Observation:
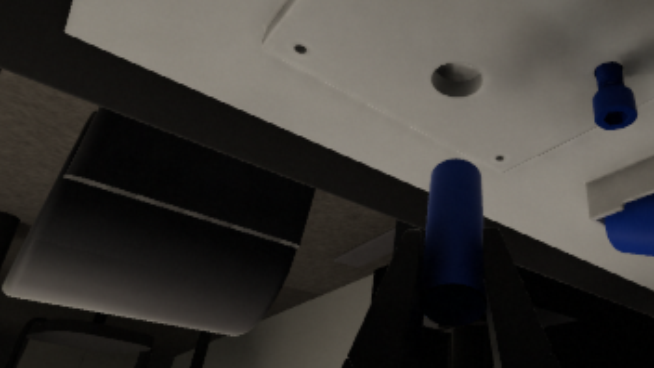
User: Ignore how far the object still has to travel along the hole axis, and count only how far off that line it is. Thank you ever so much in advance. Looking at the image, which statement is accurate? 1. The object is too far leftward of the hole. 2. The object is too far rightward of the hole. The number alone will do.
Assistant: 2

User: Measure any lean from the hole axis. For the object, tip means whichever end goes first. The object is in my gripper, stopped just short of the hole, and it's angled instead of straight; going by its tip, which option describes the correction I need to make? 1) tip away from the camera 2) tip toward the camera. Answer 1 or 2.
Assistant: 2

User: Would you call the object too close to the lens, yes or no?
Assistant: No

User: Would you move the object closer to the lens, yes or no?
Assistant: Yes

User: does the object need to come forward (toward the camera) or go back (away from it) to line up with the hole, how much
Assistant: forward, 7.7 mm
